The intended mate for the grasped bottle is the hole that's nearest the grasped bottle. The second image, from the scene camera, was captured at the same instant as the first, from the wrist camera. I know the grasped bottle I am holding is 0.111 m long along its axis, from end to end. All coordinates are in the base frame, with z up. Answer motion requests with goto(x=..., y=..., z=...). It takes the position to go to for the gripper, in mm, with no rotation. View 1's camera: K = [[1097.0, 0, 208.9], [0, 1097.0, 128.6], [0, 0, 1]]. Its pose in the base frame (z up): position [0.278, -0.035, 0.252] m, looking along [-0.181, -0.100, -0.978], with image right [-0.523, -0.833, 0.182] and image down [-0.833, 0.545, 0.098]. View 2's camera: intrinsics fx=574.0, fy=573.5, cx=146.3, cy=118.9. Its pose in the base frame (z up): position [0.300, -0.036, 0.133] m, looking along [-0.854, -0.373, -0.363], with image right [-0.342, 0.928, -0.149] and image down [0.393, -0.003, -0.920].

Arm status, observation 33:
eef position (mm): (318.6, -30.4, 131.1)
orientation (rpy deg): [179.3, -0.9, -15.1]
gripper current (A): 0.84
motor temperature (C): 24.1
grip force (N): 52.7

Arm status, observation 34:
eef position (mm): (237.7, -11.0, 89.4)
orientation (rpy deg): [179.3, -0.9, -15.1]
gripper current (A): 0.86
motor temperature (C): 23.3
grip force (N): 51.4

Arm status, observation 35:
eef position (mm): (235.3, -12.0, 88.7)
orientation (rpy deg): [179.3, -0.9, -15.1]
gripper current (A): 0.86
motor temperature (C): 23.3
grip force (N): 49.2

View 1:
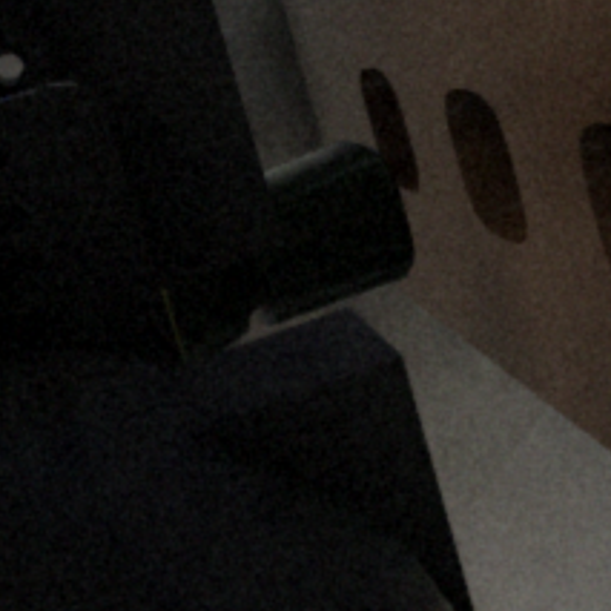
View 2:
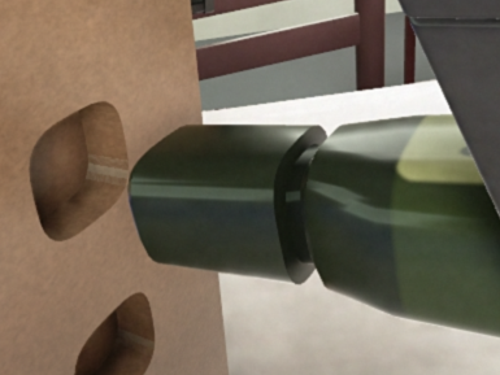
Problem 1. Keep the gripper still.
goto(x=235.3, y=-12.0, z=88.7)
